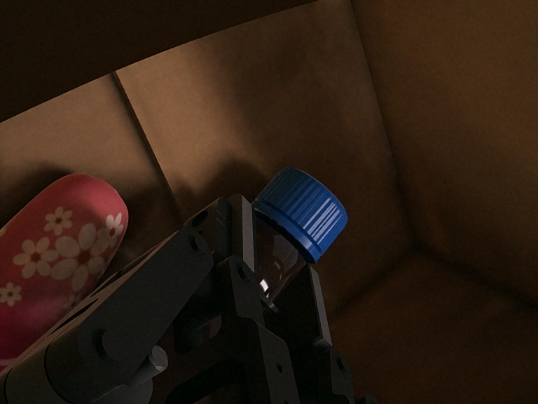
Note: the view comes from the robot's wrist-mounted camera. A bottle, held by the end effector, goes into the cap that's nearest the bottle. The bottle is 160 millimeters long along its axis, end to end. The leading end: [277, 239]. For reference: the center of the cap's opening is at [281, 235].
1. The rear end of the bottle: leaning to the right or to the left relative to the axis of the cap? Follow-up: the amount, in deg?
0°
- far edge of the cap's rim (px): [277, 239]
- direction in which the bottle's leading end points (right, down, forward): [0.65, -0.74, 0.20]
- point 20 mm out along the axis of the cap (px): [243, 280]
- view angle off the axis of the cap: 80°
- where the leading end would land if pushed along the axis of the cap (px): [281, 235]
